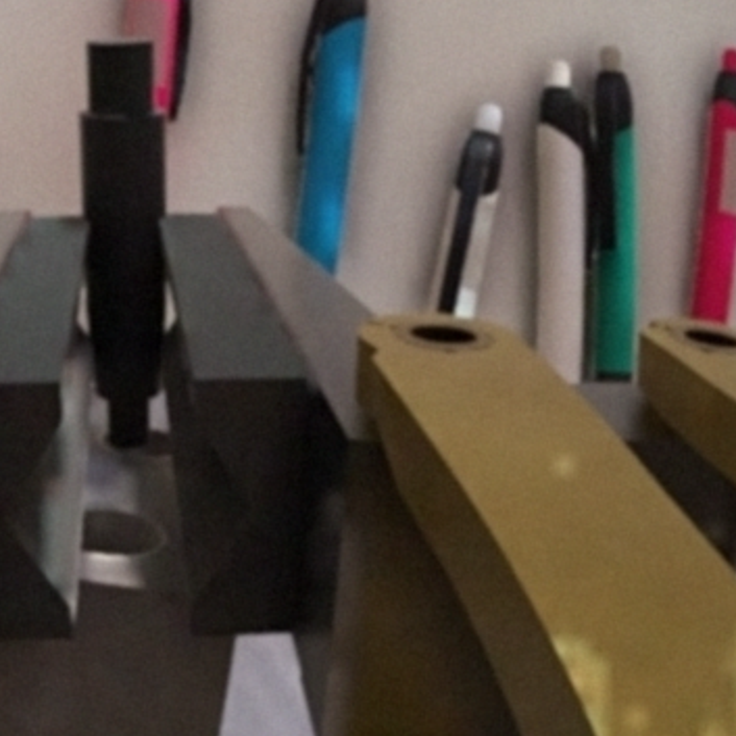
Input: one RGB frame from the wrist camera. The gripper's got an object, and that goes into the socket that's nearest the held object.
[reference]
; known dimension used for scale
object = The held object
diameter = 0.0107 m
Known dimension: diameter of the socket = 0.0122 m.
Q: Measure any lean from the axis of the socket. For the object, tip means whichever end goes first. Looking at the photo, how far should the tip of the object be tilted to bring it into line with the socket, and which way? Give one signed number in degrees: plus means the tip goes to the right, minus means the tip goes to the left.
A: -5.8°
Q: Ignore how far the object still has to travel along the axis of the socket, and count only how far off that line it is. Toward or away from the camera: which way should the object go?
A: Away from the camera
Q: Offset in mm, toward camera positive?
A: 2.0 mm
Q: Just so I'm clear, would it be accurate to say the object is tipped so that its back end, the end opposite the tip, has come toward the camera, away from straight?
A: Yes
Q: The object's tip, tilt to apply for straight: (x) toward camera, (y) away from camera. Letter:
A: x
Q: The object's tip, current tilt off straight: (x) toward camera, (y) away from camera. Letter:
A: y
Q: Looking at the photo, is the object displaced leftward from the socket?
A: Yes
